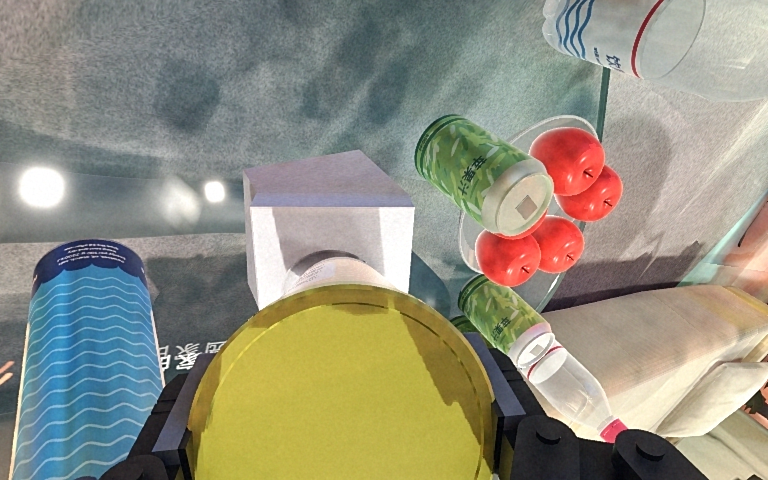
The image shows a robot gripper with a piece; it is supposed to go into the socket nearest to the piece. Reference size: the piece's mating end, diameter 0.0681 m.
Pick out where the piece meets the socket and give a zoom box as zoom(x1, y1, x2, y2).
zoom(160, 120, 520, 480)
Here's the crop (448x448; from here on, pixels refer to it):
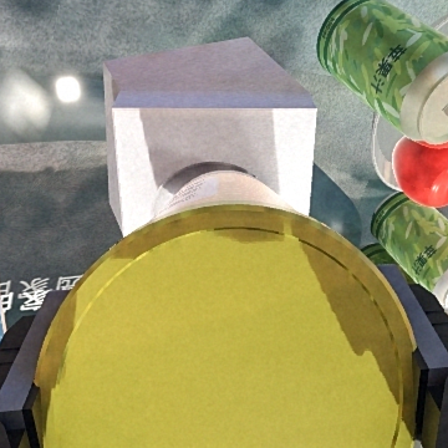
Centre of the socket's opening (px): [212, 217]
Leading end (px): [225, 231]
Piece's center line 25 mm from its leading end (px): [225, 239]
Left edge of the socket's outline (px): [149, 219]
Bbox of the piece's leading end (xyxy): [162, 169, 286, 293]
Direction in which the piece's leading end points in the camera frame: [-0.11, 0.00, 0.99]
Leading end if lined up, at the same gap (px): [212, 232]
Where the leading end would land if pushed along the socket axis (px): [224, 216]
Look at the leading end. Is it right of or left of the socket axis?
Right
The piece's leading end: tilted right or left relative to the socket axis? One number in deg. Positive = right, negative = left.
0
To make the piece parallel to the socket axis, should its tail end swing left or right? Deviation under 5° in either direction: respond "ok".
ok
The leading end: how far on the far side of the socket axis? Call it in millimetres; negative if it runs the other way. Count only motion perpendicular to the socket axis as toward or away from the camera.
0.1
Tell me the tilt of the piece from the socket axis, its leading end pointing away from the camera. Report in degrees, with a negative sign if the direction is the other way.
24
